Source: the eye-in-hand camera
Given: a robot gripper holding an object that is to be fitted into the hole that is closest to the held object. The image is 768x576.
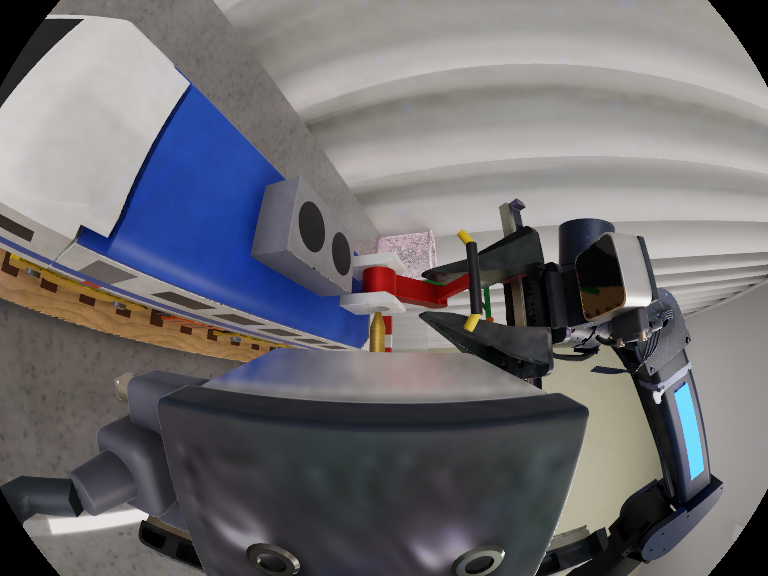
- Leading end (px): (378, 312)
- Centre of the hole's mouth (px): (378, 308)
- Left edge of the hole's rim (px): (368, 308)
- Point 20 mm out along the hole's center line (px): (376, 347)
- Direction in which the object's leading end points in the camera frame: [0.03, -0.96, 0.27]
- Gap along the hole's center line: 1 mm
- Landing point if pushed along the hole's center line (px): (378, 310)
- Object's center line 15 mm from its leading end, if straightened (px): (377, 340)
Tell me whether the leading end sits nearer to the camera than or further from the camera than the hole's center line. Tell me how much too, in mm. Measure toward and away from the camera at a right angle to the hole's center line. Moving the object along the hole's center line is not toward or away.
Hard to tell from this view: somewhere between 2 mm nearer and 8 mm further. I'd look again from closer, or from another side.
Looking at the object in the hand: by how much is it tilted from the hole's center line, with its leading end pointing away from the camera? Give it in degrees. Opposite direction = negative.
-2
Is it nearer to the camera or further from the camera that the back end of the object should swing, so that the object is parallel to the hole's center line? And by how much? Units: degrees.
Nearer, 2 degrees
